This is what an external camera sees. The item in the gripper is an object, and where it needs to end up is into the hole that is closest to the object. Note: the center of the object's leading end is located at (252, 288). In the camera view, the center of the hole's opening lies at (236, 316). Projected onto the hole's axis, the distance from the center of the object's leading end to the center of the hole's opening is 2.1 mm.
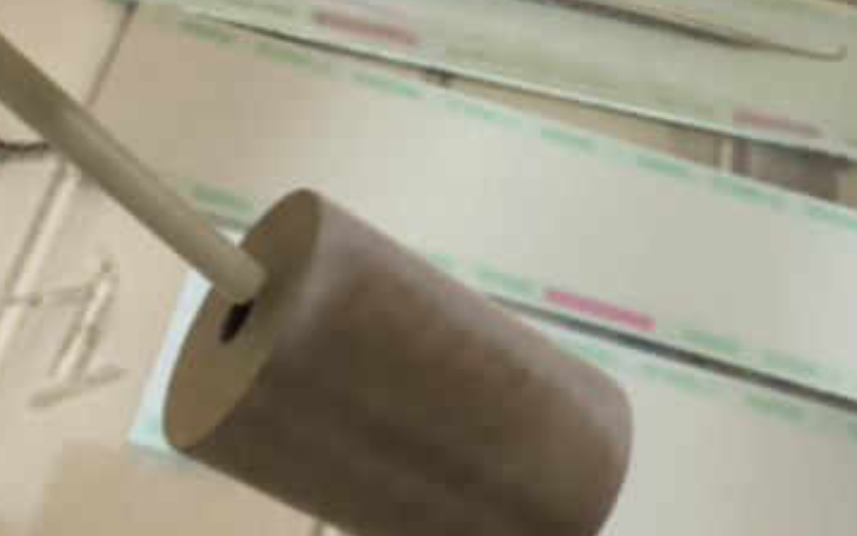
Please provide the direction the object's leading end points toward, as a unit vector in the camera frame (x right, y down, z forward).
[0.69, 0.58, 0.44]
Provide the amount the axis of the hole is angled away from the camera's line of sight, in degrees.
73 degrees
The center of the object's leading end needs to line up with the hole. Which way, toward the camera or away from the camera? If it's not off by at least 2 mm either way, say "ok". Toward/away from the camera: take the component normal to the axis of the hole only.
away
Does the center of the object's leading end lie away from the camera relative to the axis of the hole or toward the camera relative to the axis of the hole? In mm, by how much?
toward, 7.2 mm
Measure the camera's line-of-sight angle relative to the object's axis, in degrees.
72 degrees
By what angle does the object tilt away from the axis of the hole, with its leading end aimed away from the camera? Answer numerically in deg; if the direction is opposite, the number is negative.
1
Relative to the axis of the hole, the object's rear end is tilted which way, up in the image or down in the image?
up
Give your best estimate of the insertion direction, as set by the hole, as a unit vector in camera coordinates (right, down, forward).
[0.81, 0.42, 0.41]
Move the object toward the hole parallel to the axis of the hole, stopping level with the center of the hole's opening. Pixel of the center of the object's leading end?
(267, 297)
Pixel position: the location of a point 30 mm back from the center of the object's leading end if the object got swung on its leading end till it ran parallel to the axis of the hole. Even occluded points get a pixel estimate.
(14, 153)
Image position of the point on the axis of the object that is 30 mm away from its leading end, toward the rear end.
(45, 107)
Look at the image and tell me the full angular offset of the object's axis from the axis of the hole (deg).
11 degrees
